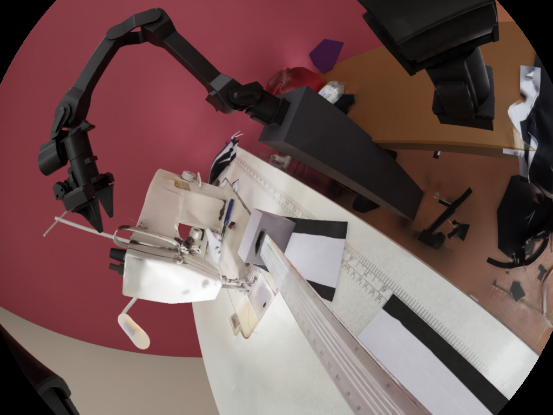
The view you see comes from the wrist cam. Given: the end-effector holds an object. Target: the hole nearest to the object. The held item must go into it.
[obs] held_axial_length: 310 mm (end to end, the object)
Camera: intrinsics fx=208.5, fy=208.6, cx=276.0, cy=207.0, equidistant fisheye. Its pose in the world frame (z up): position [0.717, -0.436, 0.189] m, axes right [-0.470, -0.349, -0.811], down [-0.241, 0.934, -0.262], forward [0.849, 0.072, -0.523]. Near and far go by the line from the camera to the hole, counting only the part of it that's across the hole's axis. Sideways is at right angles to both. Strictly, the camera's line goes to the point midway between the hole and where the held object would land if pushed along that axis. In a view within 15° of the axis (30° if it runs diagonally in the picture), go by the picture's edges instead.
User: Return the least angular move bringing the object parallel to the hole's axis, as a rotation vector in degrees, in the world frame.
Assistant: [0, -15, -2]

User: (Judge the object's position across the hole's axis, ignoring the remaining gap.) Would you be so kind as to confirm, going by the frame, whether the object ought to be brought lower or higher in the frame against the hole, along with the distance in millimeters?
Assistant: Lower, 2.4 mm

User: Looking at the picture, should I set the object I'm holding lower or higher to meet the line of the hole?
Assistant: lower

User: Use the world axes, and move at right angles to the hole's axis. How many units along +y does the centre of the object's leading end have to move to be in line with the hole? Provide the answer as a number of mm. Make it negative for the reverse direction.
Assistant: 2.4

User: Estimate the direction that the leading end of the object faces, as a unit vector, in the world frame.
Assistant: [0.97, 0.03, -0.26]

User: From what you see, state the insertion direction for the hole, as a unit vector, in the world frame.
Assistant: [1.00, 0.00, 0.00]

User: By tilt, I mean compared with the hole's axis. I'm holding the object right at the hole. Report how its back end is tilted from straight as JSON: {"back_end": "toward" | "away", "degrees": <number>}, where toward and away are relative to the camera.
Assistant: {"back_end": "toward", "degrees": 14}
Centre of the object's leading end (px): (263, 244)
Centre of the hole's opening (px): (258, 242)
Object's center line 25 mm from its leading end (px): (267, 250)
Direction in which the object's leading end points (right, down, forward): [-0.25, -0.14, 0.96]
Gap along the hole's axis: 12.1 mm
